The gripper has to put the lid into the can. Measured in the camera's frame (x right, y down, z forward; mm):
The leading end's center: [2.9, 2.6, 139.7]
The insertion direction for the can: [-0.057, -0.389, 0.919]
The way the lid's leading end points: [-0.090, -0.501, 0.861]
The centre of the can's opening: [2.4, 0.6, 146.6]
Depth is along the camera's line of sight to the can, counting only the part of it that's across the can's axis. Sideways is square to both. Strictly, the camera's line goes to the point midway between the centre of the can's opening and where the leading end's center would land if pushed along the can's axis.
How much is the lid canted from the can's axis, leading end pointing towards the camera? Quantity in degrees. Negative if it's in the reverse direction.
7
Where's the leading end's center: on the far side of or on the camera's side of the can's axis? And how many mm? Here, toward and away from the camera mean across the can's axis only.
Camera's side, 1 mm
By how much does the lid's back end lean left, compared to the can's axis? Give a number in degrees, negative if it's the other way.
-1
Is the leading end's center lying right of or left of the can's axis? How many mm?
0 mm
